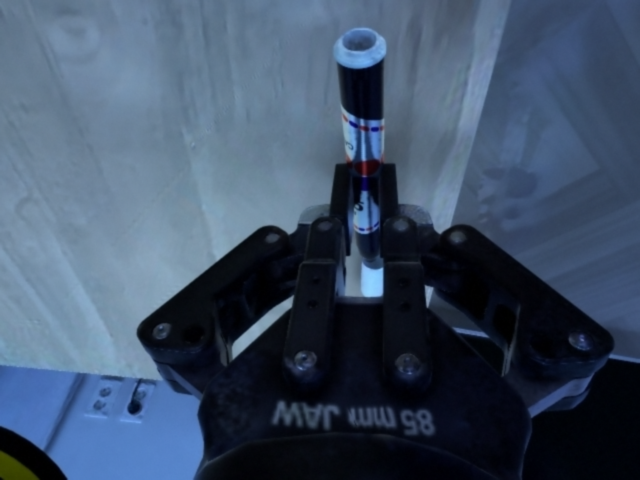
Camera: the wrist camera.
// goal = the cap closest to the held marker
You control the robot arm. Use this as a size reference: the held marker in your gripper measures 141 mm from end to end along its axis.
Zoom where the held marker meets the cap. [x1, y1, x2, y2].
[300, 190, 400, 290]
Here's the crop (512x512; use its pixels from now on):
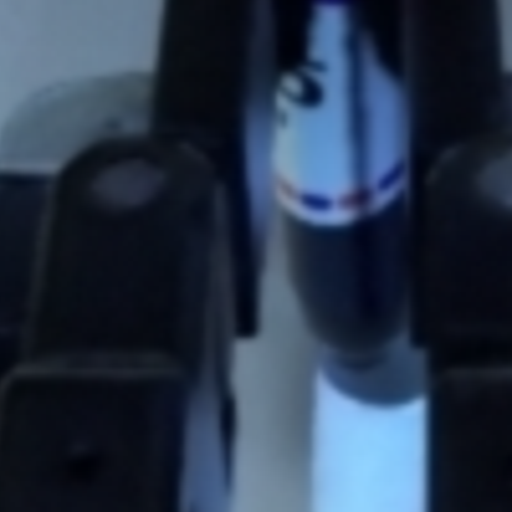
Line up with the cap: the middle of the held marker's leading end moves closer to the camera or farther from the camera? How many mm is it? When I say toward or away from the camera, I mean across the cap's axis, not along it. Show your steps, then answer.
Leading end at (359, 366), cap at (382, 359)
Gap along the axis ≈ 1.7 mm
Pushed straight in, it lands at (359, 376)
Its miss has a component of 18.5 px closer to the camera
Scale that way ≈ 6.62 px/mm
Offset = 18.5 / 6.62 = 2.8 mm
So: 2.8 mm farther
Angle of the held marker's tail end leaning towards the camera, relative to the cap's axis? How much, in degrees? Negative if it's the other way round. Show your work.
If it were straight, the held marker would be seen about 42° from end-on
It's seen about 29° from end-on
Its tail end leans 42 - 29 = 13° closer to the camera, so its leading end points farther from the camera
So: 13
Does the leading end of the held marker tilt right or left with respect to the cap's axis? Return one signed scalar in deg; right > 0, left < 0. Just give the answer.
3
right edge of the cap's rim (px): (445, 364)
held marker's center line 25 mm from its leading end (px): (354, 247)
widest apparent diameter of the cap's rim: 126 px
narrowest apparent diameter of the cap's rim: 92 px
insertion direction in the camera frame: [0.03, 0.71, 0.71]
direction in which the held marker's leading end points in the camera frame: [0.12, 0.52, 0.85]
